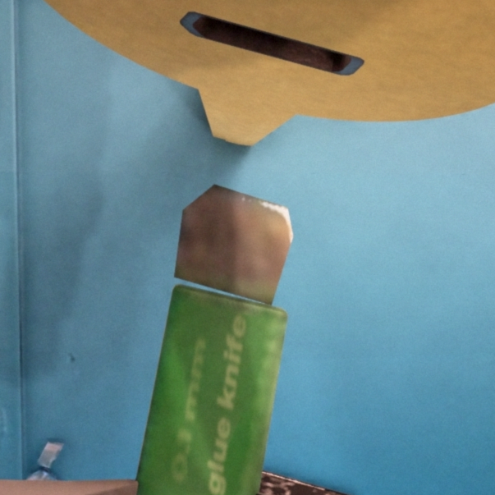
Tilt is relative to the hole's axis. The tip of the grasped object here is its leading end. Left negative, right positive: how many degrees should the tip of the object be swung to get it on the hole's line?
1.7°
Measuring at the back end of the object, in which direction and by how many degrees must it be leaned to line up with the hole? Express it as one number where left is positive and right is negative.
+1.7°
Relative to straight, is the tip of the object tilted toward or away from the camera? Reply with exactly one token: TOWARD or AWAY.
AWAY
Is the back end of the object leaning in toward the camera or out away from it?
toward
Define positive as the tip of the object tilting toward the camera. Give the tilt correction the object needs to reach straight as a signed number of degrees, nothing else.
1.9
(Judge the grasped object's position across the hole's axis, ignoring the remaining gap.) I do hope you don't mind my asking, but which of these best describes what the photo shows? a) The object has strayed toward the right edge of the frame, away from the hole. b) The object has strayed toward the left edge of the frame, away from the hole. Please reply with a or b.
a
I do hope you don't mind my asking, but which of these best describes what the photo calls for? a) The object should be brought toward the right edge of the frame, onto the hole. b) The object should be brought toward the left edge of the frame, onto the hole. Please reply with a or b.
b
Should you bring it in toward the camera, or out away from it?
In toward the camera
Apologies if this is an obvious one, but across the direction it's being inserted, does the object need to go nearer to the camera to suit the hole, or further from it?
nearer
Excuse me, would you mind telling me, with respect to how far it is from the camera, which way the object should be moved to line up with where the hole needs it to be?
Nearer the camera
